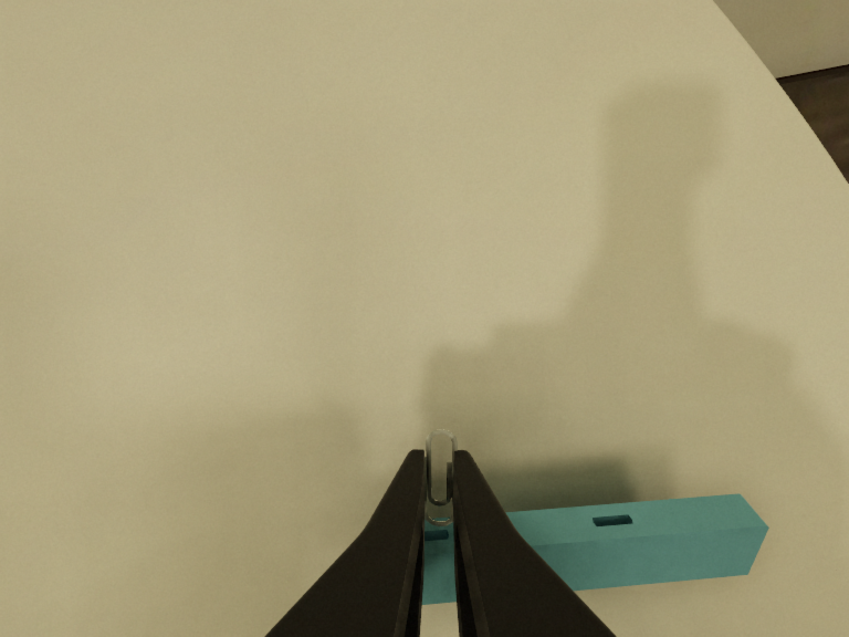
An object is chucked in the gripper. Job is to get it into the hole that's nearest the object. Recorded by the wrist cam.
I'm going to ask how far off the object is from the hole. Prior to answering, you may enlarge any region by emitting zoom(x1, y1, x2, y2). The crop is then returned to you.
zoom(350, 410, 500, 560)
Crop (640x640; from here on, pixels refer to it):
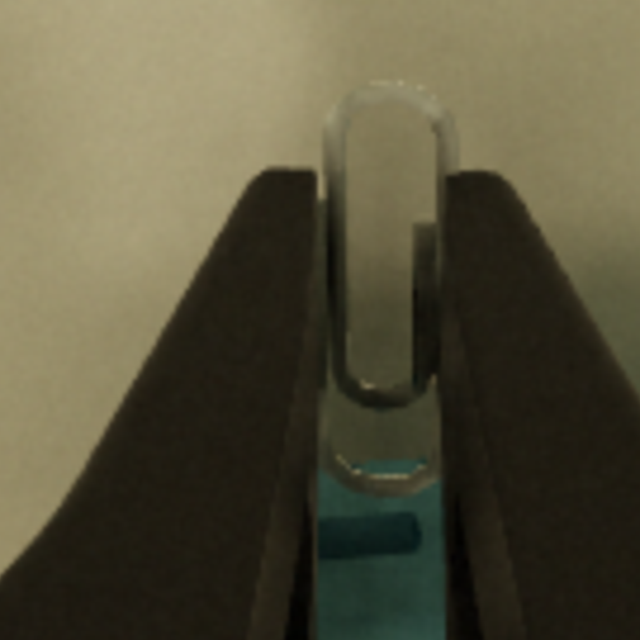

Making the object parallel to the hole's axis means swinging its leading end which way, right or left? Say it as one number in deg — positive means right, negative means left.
0.0

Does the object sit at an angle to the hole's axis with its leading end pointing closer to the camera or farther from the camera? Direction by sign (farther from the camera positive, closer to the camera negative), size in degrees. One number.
-0.6

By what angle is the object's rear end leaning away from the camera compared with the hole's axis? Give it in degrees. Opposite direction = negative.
0.6

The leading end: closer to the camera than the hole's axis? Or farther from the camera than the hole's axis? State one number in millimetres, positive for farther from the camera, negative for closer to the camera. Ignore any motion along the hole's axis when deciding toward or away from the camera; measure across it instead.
2.2

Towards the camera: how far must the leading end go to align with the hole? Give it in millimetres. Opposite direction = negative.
2.2

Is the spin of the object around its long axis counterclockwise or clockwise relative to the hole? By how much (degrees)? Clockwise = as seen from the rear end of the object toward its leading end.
clockwise, 11.2°

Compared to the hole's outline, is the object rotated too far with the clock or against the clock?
with
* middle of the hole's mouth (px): (334, 538)
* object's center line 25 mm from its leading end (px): (380, 148)
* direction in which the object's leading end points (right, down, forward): [0.01, 0.89, 0.45]
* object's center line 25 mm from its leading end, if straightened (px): (380, 151)
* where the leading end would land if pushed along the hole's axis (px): (380, 505)
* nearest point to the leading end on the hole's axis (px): (334, 528)
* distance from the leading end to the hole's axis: 3.4 mm
